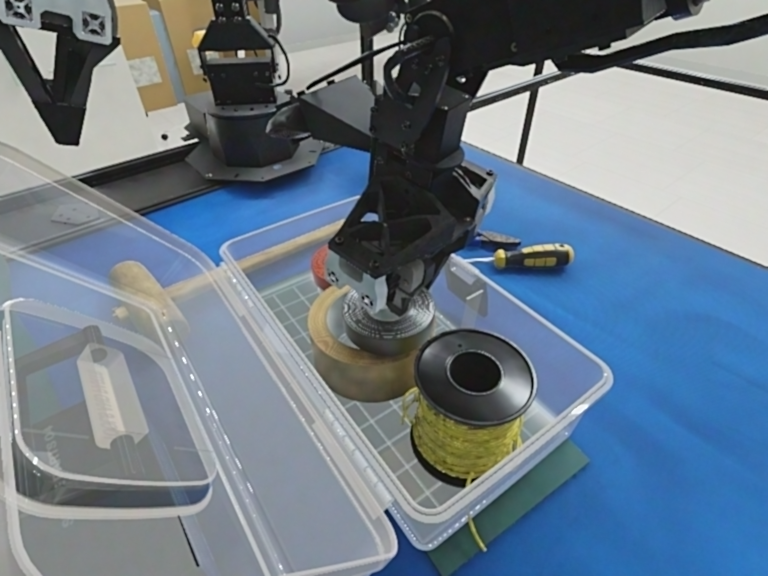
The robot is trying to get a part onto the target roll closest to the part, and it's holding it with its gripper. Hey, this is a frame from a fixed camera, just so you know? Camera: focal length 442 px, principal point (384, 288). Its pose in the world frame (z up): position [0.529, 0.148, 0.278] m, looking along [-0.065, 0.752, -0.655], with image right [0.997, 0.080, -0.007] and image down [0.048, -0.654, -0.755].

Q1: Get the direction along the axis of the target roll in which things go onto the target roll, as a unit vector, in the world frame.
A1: [0.00, 0.00, -1.00]
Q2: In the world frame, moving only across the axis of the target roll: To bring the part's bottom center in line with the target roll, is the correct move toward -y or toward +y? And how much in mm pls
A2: +y, 7.8 mm
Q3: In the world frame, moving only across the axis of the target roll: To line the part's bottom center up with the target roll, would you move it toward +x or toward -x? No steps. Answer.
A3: -x
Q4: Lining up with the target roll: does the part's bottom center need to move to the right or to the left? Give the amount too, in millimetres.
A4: Left, 14.4 mm
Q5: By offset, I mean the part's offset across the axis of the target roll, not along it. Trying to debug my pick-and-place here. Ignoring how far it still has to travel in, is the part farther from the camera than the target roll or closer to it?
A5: Closer
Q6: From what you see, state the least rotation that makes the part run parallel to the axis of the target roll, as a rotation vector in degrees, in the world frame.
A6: [0, 1, 0]
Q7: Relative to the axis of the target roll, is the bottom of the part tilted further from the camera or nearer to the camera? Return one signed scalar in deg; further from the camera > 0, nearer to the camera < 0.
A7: +0.3
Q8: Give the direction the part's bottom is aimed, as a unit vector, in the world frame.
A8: [0.01, 0.01, -1.00]
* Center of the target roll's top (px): (371, 315)
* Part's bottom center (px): (388, 321)
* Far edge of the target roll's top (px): (371, 274)
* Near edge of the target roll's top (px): (371, 366)
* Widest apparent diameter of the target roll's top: 129 px
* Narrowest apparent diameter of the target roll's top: 91 px
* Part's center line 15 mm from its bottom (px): (388, 308)
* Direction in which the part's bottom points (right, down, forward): [0.02, 0.75, 0.66]
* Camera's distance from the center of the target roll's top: 38.4 cm
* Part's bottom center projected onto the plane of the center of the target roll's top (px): (388, 323)
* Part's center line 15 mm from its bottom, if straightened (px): (388, 308)
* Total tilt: 0.7°
